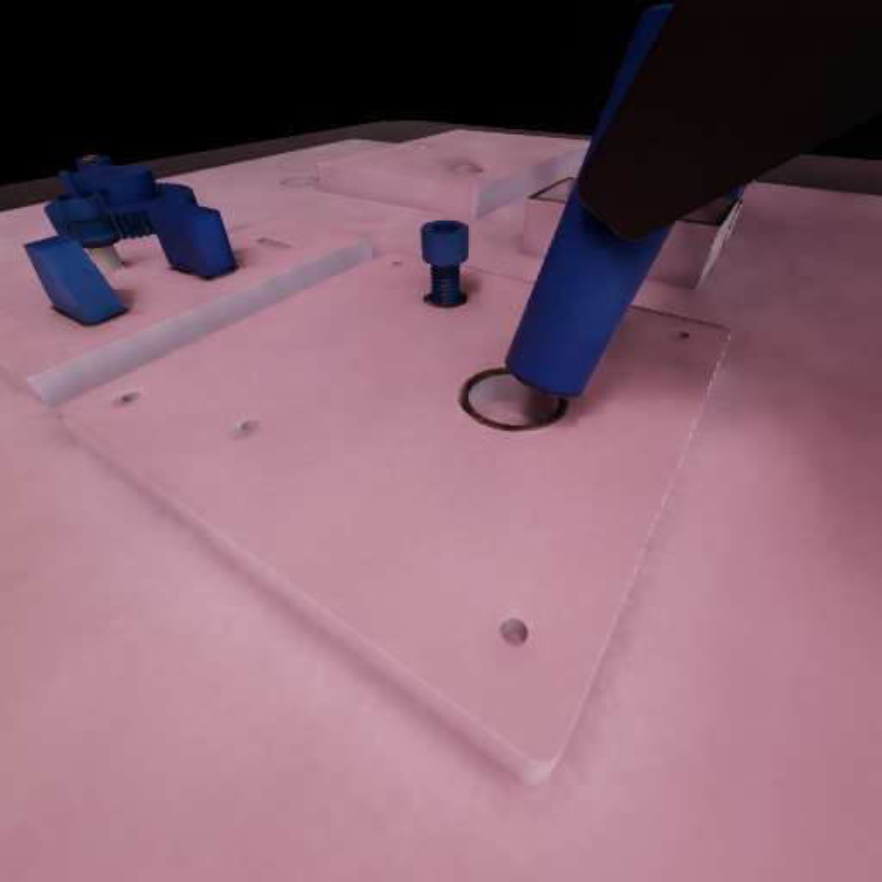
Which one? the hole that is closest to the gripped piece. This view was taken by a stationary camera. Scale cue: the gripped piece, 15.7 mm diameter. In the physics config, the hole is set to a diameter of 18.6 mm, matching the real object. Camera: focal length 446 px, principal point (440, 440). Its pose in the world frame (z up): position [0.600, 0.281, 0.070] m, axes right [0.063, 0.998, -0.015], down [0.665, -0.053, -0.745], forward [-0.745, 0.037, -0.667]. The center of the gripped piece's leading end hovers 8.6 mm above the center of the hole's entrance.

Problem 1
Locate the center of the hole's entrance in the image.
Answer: (513, 396)
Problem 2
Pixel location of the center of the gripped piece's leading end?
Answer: (543, 376)
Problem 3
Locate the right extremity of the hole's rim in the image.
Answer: (559, 402)
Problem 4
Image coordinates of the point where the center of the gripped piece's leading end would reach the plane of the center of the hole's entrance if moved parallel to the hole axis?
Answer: (537, 412)
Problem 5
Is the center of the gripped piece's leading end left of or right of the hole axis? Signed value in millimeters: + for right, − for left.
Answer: 5.2
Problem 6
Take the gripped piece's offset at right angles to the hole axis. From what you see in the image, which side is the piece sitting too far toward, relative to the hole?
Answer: The right
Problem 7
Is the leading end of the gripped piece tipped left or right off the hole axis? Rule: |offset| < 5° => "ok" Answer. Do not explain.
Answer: Left
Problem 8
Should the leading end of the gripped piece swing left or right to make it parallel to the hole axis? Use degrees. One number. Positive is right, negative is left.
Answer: 15
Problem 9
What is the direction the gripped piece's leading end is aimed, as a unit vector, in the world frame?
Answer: [0.08, -0.29, -0.95]
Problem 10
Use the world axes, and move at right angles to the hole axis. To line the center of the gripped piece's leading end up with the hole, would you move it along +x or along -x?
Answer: -x
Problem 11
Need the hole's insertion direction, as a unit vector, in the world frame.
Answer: [0.00, 0.00, -1.00]
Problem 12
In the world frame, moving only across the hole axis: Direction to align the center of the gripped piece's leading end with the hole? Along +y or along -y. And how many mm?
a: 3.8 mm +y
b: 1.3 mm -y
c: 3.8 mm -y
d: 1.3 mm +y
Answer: c
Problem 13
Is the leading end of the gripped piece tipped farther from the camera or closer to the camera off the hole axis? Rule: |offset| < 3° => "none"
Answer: Closer
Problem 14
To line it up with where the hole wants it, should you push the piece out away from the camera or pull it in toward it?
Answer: Push out
